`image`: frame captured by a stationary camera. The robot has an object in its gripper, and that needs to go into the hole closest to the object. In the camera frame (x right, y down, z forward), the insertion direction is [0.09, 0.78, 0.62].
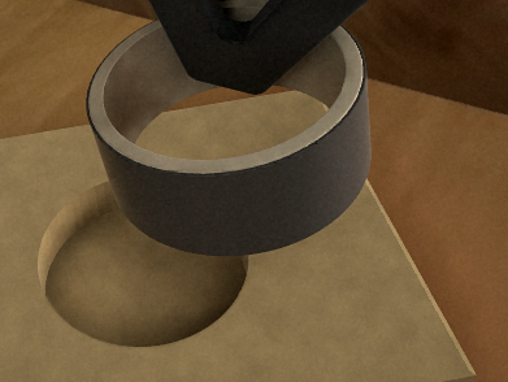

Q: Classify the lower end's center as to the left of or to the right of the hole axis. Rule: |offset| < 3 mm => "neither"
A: right

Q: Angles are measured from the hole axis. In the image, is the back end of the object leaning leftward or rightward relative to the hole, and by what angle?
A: Leftward, 8.4°

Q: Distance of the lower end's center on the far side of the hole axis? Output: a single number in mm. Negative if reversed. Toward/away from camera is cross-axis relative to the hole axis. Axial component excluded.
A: -10

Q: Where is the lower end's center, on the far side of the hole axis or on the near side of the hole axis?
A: near side

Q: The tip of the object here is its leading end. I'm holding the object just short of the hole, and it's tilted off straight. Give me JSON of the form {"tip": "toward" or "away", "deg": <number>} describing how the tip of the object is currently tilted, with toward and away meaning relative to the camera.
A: {"tip": "toward", "deg": 2.0}

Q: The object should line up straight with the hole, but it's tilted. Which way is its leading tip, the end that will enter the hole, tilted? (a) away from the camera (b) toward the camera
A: b
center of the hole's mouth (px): [142, 252]
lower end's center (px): [235, 155]
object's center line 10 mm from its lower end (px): [227, 111]
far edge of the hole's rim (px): [142, 175]
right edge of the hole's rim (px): [248, 249]
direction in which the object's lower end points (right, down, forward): [0.24, 0.78, 0.58]
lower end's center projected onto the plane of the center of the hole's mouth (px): [234, 287]
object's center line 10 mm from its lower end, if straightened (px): [236, 112]
